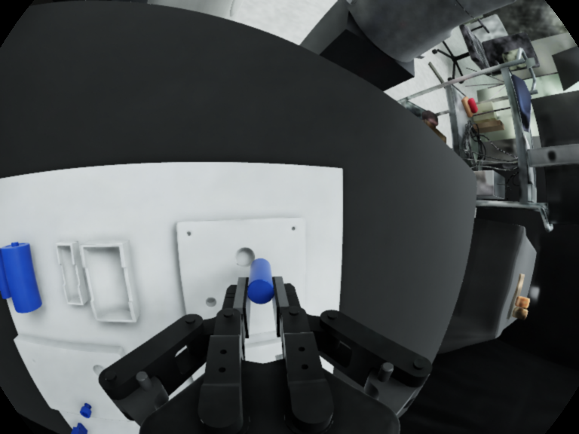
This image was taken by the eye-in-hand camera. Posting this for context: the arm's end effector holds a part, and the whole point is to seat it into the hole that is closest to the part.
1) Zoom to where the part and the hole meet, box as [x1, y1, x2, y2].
[200, 200, 310, 310]
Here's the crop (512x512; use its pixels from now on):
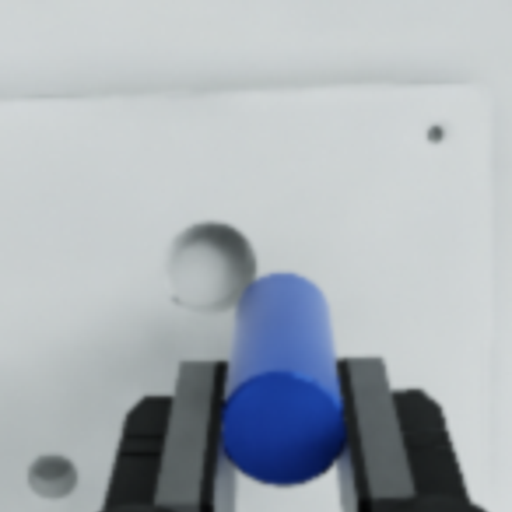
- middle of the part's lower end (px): (282, 317)
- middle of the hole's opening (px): (209, 269)
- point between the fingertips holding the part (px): (285, 441)
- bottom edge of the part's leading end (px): (284, 362)
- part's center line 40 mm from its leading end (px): (282, 405)
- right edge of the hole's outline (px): (256, 265)
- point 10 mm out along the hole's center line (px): (221, 282)
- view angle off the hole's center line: 18 deg
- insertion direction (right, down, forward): [-0.38, -0.06, 0.92]
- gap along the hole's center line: 17 mm
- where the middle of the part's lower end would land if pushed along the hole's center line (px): (259, 293)
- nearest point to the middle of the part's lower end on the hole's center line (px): (229, 292)
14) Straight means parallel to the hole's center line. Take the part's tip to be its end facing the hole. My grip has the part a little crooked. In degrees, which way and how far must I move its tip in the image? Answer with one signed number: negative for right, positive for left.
15°
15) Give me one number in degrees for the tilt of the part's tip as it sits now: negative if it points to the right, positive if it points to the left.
-15°
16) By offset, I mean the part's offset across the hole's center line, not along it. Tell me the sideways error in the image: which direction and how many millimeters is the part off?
Right, 9 mm
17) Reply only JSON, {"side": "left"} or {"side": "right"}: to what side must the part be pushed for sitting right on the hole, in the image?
{"side": "left"}
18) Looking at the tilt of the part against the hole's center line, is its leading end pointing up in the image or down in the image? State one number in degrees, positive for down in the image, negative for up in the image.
-1
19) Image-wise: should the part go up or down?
Up
